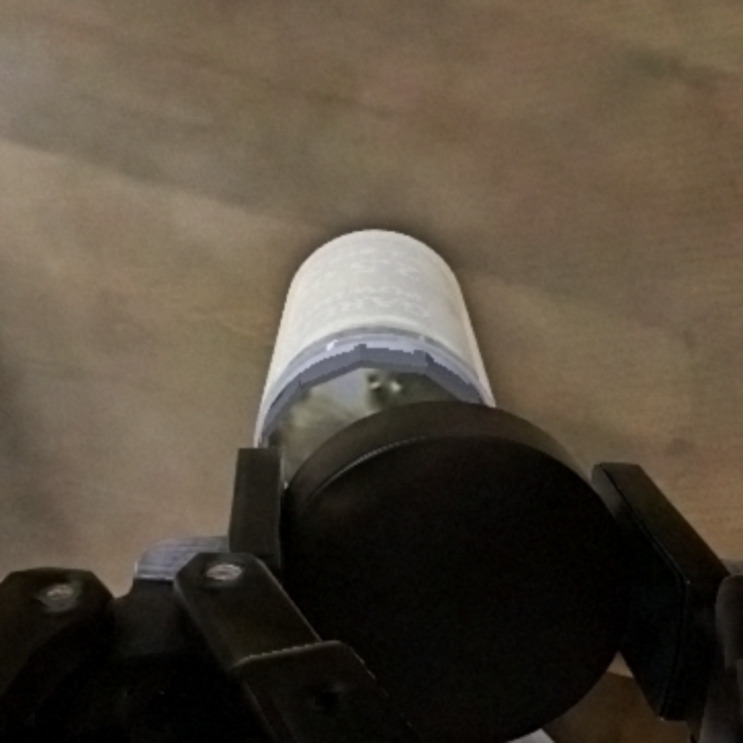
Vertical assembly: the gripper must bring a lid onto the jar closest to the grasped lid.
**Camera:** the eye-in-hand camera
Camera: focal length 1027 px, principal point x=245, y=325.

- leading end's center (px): x=437, y=555
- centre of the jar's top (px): x=379, y=477
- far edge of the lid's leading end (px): x=454, y=699
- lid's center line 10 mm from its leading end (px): x=448, y=589
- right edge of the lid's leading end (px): x=608, y=532
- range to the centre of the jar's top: 19.4 cm
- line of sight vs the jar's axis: 25 degrees
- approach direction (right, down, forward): [0.09, -0.29, 0.95]
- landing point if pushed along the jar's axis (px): x=422, y=467
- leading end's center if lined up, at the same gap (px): x=386, y=566
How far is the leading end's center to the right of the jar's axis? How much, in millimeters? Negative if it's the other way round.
7.9
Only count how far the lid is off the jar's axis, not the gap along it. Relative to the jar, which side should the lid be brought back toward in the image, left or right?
Left
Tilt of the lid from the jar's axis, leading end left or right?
left
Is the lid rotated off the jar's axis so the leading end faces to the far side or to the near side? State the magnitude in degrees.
0 degrees
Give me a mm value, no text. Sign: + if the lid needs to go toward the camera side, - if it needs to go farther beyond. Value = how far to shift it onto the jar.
-1.1
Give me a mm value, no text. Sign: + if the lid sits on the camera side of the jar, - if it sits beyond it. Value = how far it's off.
1.1
